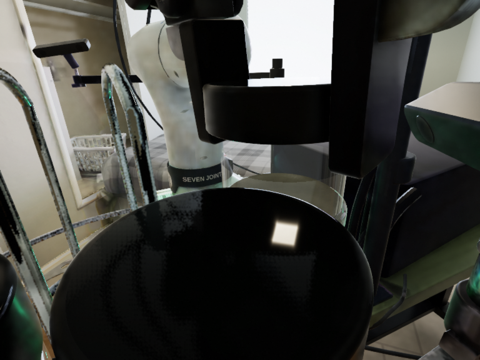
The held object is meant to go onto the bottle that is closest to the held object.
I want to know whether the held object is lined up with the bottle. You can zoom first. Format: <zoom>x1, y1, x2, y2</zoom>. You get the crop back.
<zoom>190, 30, 420, 260</zoom>
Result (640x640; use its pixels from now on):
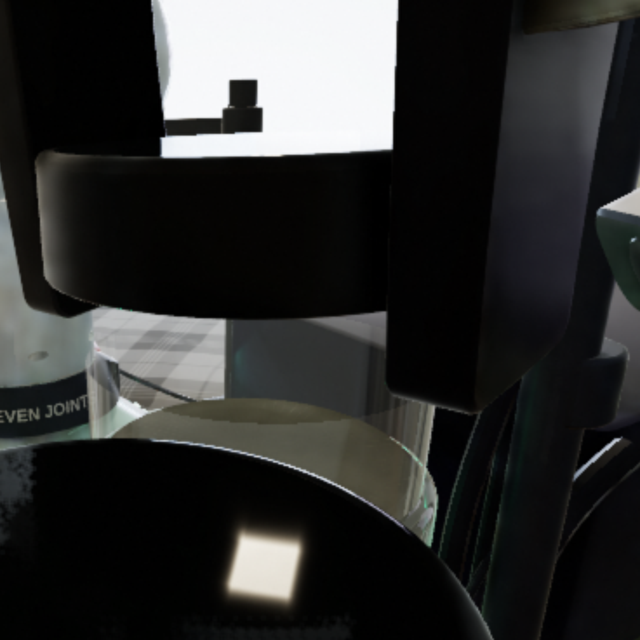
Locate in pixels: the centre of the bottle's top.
x=252, y=452
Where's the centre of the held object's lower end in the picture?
x=254, y=263
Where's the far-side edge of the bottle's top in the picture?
x=253, y=396
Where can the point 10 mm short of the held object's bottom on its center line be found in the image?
x=256, y=165
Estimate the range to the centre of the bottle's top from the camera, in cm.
9.1 cm
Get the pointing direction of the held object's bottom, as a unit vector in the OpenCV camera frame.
[0.04, 0.92, 0.40]
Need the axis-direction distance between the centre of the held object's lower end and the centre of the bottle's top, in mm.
24.0 mm
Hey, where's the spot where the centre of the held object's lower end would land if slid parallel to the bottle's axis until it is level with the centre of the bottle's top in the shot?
x=248, y=462
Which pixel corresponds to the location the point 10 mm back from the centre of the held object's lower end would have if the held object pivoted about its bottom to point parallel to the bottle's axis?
x=257, y=165
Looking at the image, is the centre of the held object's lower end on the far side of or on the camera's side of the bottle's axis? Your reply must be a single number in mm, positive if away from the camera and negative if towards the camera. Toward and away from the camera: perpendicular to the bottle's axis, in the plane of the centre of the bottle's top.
-2.7
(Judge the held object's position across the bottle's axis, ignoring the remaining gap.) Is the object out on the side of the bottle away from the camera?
No
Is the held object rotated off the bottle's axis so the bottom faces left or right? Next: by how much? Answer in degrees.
0 degrees
